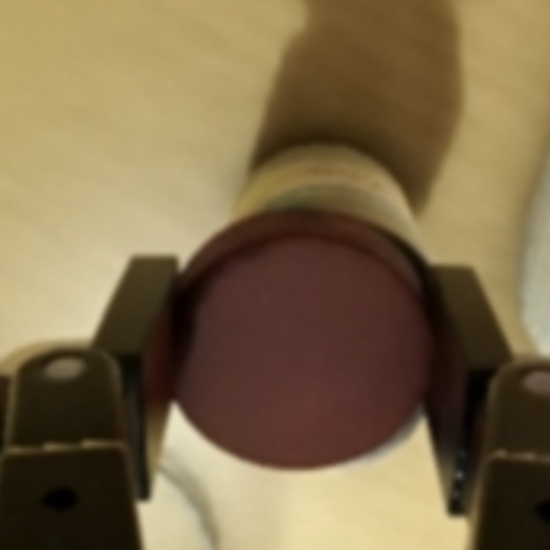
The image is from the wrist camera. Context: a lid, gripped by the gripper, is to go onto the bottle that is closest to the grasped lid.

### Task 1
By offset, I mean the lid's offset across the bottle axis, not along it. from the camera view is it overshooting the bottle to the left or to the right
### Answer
to the left
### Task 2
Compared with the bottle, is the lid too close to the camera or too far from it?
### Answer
Too close
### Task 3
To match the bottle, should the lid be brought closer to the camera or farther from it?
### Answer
Farther
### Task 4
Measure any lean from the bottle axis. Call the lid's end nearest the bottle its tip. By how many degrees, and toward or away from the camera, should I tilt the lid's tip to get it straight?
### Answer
4 degrees, away from the camera.
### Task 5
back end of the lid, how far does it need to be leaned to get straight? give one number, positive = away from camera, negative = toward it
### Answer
-4°
